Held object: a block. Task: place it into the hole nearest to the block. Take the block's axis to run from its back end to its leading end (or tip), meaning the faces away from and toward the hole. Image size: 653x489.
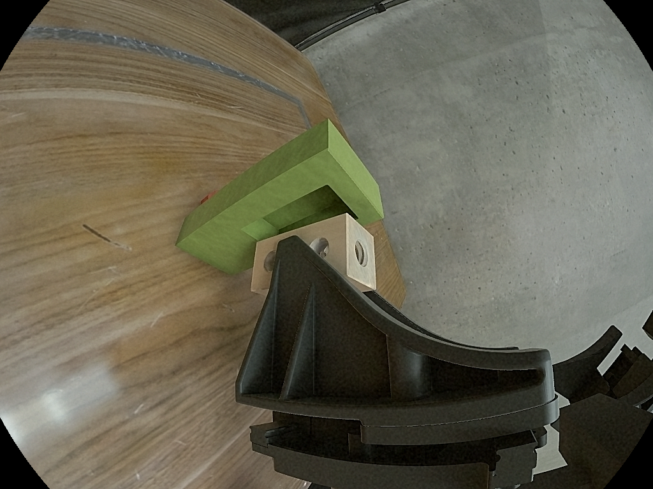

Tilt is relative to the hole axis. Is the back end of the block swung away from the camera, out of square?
Yes

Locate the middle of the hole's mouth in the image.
(296, 223)

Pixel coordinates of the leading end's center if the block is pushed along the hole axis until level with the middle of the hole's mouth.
(312, 227)

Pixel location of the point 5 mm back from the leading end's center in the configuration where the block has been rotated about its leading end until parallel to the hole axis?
(312, 246)

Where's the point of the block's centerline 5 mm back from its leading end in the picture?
(312, 247)

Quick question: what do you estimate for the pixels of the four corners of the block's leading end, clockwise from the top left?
(256, 241), (347, 211), (373, 236), (288, 257)

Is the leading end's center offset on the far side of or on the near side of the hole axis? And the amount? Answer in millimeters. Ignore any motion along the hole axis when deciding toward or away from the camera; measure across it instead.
far side, 2.9 mm

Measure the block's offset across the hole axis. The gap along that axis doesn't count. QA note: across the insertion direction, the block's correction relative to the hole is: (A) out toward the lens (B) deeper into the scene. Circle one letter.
A

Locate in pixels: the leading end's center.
(312, 238)

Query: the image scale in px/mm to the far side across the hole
1.1

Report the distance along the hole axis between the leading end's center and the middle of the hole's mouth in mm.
7.6 mm
